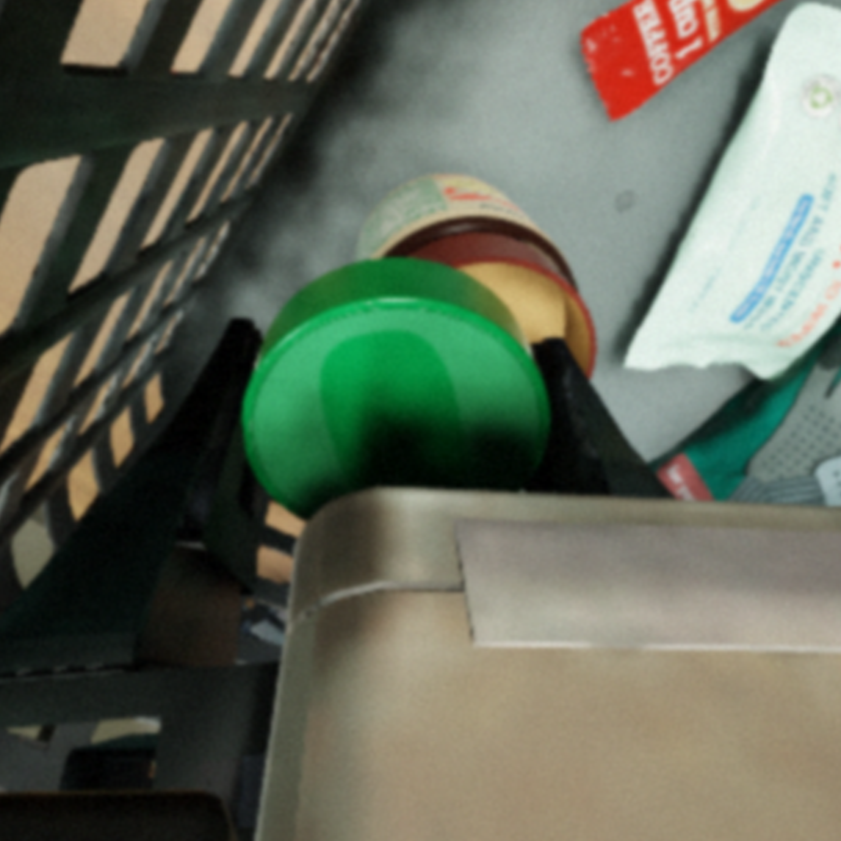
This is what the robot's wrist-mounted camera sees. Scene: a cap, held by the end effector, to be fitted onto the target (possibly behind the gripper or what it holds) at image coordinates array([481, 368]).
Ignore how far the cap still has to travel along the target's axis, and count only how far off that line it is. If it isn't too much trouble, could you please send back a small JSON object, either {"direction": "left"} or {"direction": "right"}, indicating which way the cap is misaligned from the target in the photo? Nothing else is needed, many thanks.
{"direction": "left"}
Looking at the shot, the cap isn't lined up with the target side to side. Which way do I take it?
Right
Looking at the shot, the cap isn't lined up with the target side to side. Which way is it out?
Left
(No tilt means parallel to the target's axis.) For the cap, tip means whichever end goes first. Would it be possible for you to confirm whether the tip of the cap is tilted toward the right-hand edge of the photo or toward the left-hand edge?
It is tilted toward the right-hand edge.
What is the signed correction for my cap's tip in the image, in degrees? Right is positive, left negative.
-2°
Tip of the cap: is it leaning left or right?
Right.
